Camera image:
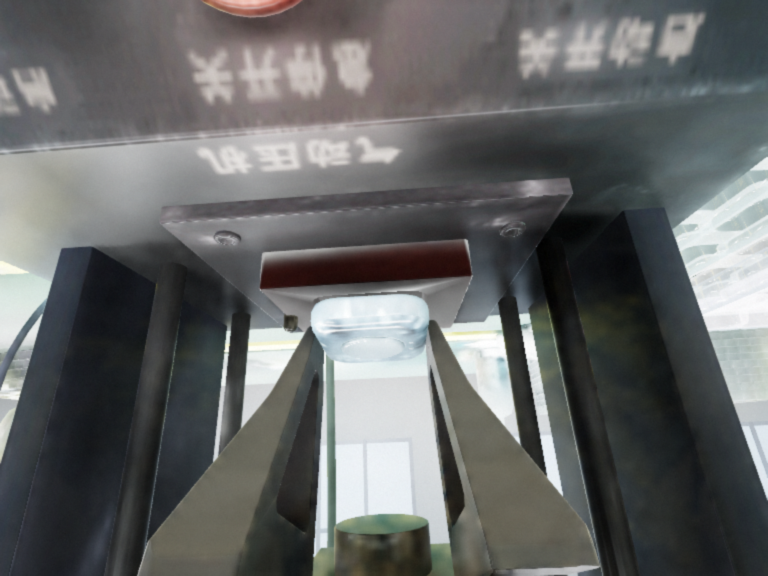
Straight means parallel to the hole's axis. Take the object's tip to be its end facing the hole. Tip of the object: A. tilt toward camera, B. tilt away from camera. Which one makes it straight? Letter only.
A
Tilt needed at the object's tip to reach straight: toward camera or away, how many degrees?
Toward, 7°
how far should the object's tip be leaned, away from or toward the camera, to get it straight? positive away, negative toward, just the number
-7°
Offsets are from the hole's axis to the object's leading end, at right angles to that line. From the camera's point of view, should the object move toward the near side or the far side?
Toward the far side.
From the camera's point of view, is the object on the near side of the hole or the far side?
The near side.
